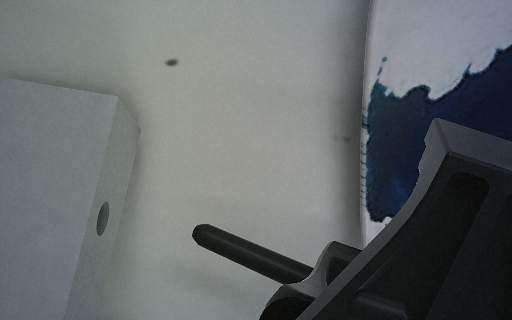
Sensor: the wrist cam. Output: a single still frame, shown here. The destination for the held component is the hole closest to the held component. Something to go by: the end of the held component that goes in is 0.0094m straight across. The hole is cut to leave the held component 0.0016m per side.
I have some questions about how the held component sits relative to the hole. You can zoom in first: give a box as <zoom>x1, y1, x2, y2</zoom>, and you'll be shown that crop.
<zoom>70, 80, 310, 320</zoom>
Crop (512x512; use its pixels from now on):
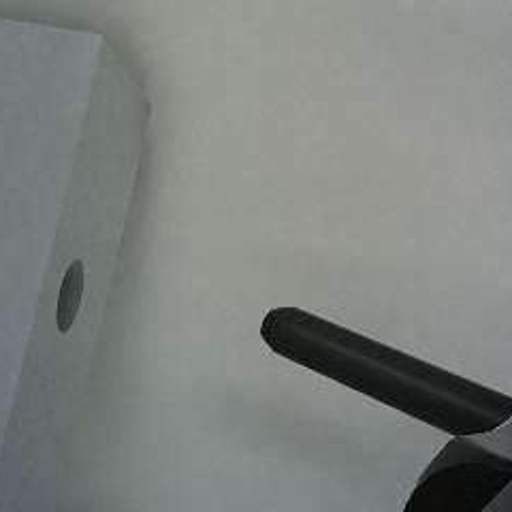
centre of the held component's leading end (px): [263, 320]
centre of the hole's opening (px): [70, 296]
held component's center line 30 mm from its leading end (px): [428, 393]
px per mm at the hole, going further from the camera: 1.8
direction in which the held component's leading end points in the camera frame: [-0.91, -0.37, 0.18]
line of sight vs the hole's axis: 73°
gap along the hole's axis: 33 mm
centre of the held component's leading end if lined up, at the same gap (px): [262, 330]
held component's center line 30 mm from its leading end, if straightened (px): [441, 351]
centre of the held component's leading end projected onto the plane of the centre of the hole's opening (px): [72, 286]
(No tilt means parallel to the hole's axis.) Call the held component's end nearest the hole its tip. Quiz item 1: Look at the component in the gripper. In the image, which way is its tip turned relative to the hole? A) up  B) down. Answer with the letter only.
A
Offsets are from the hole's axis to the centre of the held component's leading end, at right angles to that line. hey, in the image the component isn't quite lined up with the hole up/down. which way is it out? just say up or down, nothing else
up
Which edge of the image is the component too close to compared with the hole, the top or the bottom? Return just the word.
top
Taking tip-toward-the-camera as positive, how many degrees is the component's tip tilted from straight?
-5 degrees
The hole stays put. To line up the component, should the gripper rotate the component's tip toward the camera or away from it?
Rotate the tip 5° toward the camera.
